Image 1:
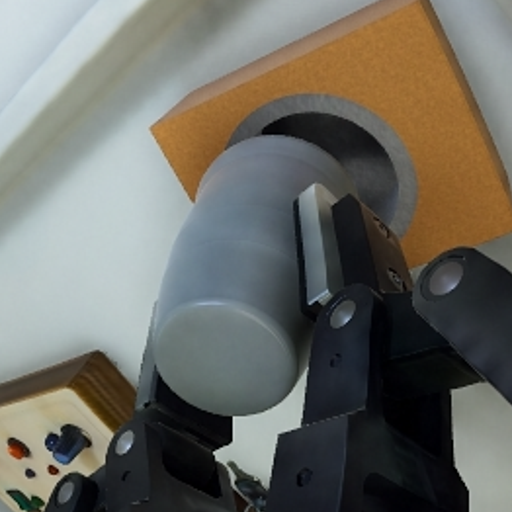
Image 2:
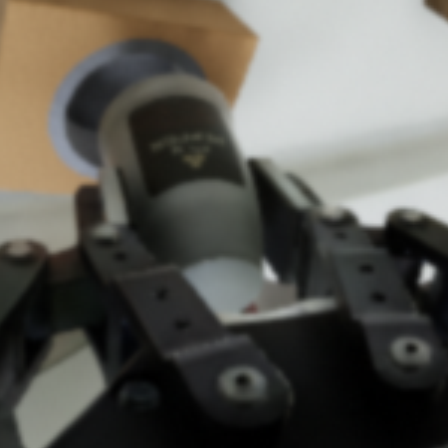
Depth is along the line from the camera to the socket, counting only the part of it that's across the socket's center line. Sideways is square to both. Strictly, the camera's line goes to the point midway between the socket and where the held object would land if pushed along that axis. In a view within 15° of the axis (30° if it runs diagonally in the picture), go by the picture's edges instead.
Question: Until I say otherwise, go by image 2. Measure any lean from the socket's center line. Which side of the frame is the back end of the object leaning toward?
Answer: Left
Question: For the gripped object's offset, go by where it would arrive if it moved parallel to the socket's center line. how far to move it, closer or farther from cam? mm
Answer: closer, 7.1 mm
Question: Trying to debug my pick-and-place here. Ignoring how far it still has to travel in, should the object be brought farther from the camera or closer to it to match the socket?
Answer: Closer
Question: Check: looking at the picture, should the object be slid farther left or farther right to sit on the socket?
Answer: Farther left
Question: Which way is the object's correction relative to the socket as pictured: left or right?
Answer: Left
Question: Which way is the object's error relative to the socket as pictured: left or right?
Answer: Right
